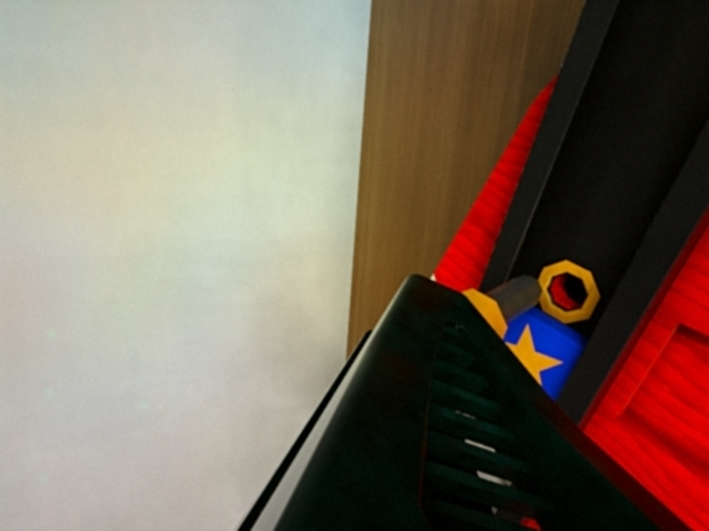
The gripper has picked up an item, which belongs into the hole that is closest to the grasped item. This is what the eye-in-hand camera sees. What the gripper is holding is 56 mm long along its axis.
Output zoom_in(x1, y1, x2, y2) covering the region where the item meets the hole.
zoom_in(450, 160, 640, 350)
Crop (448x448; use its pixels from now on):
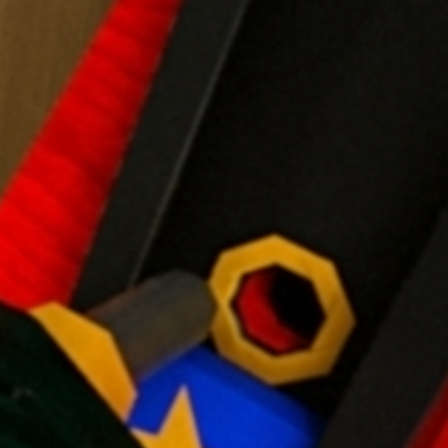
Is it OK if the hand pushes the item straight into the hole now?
Not yet. Tilt the item's back end 8° up in the image, pivoting on its leading end. Shift the item 4.4 mm down in the image and 4.6 mm toward the camera. Then slide it straight in.
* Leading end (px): (189, 300)
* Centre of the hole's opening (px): (273, 311)
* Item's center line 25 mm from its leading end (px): (85, 363)
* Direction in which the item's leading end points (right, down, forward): [0.73, -0.24, 0.64]
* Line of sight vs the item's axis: 31°
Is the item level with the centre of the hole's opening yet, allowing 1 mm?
No
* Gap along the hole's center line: 9.5 mm
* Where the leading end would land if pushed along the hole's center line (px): (227, 289)
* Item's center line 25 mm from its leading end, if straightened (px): (69, 336)
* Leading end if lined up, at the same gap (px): (235, 323)
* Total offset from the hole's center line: 6.4 mm
